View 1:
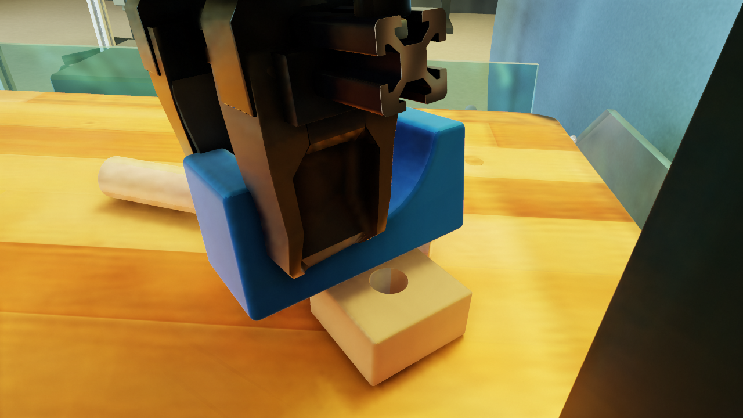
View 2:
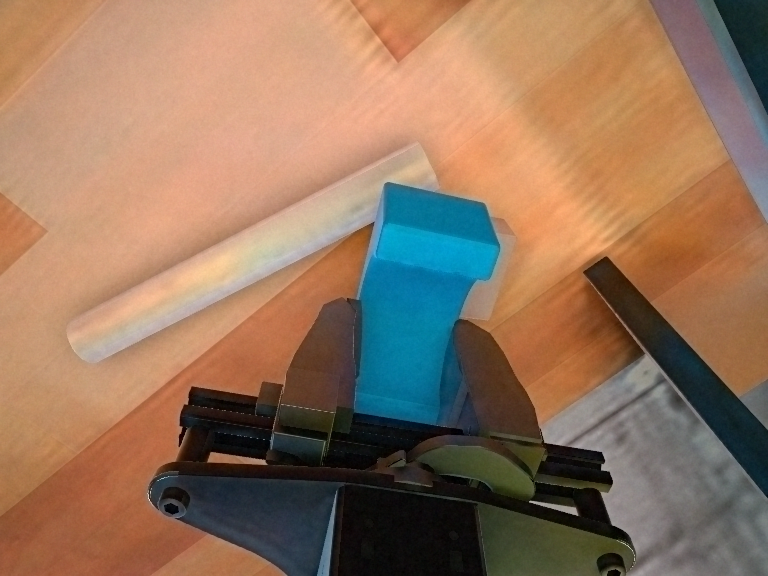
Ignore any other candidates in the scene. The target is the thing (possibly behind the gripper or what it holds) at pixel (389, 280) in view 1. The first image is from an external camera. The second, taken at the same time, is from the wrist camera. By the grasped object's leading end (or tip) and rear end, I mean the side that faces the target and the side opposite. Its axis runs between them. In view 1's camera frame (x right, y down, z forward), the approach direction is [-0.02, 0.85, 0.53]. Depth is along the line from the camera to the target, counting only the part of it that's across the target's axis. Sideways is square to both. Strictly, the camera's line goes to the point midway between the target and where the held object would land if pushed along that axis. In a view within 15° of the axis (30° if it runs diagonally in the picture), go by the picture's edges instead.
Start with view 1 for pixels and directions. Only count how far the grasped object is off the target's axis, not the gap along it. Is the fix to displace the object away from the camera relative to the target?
No
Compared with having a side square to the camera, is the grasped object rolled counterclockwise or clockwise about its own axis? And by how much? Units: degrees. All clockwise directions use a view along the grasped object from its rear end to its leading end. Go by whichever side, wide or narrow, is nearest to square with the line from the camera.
counterclockwise, 28°
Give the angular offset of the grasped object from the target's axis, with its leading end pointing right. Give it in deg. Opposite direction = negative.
5
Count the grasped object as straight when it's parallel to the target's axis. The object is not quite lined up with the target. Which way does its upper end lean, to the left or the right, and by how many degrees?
To the left, 5°
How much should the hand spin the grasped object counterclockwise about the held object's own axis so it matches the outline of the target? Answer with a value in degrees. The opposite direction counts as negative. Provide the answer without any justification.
1
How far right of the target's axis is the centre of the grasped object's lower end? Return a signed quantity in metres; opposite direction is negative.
-0.0122
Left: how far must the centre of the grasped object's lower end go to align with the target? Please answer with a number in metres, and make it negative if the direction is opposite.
-0.0122
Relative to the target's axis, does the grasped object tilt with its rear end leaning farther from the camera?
yes
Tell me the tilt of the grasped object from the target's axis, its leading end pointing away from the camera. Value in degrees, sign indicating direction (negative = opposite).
-5
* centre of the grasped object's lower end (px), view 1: [341, 246]
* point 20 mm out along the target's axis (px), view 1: [393, 211]
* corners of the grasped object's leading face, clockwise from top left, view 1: [209, 265], [398, 193], [465, 227], [253, 326]
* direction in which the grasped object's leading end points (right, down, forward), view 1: [0.07, 0.89, 0.46]
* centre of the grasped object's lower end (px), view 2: [409, 285]
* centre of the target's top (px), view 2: [458, 273]
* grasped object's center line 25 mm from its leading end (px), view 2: [412, 330]
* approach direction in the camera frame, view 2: [-0.12, -0.47, 0.87]
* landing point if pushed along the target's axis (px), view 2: [408, 280]
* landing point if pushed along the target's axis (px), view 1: [341, 255]
